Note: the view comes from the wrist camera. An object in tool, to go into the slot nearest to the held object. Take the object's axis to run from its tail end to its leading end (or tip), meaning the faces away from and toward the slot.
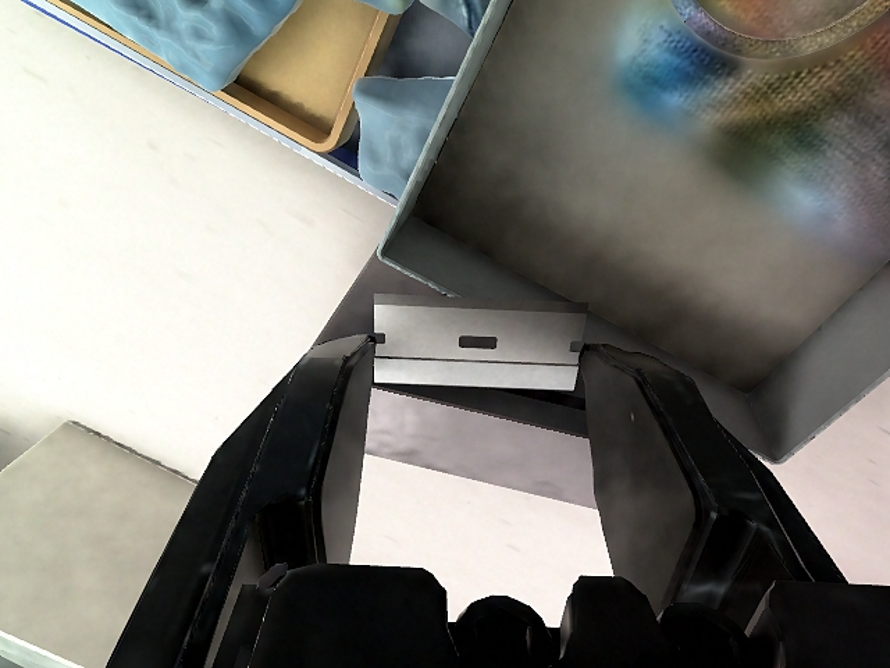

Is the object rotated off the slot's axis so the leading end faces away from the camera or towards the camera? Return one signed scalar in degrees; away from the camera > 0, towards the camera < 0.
0.0
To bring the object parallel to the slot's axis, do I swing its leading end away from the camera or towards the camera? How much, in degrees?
0.0 deg
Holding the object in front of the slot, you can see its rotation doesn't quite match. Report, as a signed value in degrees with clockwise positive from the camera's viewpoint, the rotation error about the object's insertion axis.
-8.4 degrees
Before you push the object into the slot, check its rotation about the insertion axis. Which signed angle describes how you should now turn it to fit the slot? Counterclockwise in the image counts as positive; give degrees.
-8.4°
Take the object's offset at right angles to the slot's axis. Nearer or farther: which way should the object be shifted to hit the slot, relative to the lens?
Farther
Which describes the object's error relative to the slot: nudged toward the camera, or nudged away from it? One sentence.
It's nudged toward the camera.
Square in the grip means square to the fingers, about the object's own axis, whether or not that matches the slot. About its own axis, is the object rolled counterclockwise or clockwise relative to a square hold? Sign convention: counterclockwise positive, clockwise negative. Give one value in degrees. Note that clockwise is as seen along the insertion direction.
0.8
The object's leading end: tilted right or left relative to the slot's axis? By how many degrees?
right, 7.4 deg
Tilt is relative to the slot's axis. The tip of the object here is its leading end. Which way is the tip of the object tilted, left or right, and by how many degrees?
Right, 7.4 degrees
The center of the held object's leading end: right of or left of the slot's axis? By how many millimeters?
left, 14.8 mm
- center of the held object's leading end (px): (474, 386)
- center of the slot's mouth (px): (548, 396)
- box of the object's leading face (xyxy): [374, 380, 573, 391]
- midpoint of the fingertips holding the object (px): (477, 347)
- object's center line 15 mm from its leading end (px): (479, 319)
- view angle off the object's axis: 54.3 deg
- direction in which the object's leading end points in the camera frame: [-0.05, 0.86, 0.51]
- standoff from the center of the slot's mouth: 3.3 mm
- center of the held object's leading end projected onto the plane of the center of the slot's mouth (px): (470, 398)
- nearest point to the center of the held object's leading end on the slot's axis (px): (552, 383)
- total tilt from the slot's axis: 7.4 deg
